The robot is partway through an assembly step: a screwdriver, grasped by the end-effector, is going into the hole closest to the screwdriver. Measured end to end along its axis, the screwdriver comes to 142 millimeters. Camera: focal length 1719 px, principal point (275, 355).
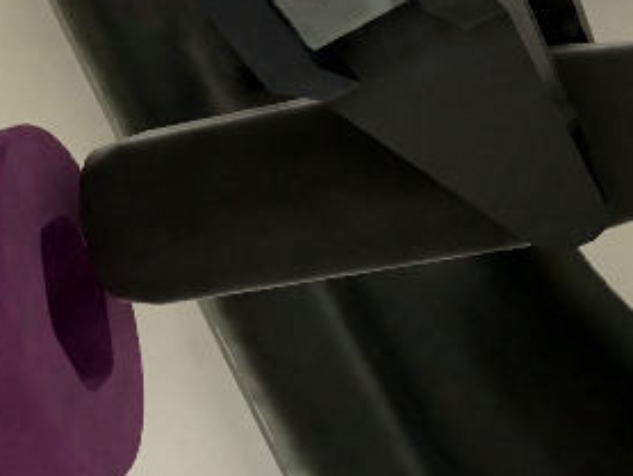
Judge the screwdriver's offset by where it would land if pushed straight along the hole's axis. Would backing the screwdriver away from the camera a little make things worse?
Yes

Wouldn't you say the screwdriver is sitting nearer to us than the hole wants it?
No

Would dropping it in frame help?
Yes

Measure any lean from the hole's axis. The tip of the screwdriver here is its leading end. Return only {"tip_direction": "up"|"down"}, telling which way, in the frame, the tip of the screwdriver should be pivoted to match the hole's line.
{"tip_direction": "down"}

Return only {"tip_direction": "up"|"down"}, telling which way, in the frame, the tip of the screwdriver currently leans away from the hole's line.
{"tip_direction": "up"}

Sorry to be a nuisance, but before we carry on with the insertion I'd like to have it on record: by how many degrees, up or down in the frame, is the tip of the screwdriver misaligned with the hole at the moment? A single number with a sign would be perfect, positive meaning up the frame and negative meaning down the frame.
+4°

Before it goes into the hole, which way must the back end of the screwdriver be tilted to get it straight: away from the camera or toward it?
The back end must be tilted 7° away from the camera.

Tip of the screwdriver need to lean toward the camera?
Yes
